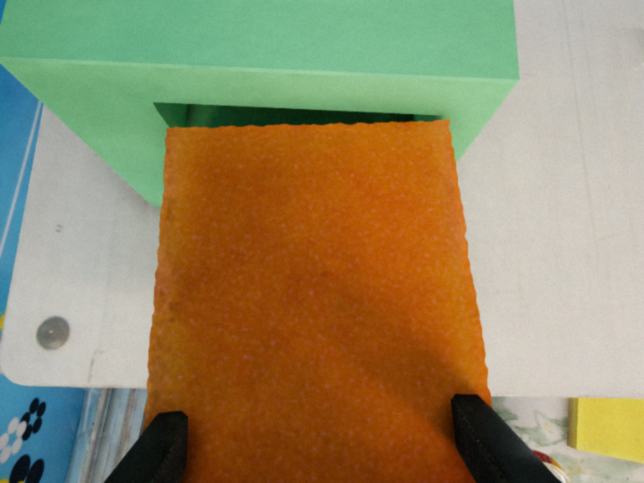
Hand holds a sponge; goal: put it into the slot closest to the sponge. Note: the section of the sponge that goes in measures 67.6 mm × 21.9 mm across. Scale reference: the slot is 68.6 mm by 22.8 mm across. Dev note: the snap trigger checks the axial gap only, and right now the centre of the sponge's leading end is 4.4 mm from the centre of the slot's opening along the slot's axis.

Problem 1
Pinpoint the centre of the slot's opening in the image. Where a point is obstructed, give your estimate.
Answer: x=296, y=131
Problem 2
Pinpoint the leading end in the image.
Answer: x=309, y=144
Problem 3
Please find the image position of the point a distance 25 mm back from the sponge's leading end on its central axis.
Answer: x=312, y=236
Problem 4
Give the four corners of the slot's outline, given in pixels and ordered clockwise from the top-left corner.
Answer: x=152, y=102, x=437, y=114, x=416, y=155, x=179, y=145
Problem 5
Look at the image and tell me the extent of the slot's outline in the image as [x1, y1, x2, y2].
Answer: [152, 102, 437, 155]
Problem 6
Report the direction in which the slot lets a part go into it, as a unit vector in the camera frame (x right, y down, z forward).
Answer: [0.04, -0.97, 0.25]
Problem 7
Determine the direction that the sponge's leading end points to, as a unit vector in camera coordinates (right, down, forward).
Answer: [-0.04, -0.96, 0.28]
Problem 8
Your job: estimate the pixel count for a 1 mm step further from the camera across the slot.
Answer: 1.8
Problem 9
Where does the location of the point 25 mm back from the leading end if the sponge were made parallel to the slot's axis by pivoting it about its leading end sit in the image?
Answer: x=304, y=237
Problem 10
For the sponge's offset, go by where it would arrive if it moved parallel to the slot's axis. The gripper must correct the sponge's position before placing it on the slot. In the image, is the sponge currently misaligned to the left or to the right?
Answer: To the right
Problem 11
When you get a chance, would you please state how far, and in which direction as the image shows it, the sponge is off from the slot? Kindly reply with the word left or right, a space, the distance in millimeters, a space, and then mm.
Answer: right 4 mm
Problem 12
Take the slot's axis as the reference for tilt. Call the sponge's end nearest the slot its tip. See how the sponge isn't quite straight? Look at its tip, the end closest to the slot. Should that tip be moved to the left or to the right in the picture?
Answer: Right
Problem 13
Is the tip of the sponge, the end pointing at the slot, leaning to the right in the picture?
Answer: No
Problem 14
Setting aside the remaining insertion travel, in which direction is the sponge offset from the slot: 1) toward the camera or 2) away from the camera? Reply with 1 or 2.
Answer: 1
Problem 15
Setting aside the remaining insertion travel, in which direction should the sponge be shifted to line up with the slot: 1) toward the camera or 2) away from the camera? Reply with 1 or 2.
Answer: 2
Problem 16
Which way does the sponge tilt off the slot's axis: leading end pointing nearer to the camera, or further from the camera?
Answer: Further
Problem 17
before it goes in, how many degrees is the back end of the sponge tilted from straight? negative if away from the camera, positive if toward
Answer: +2°
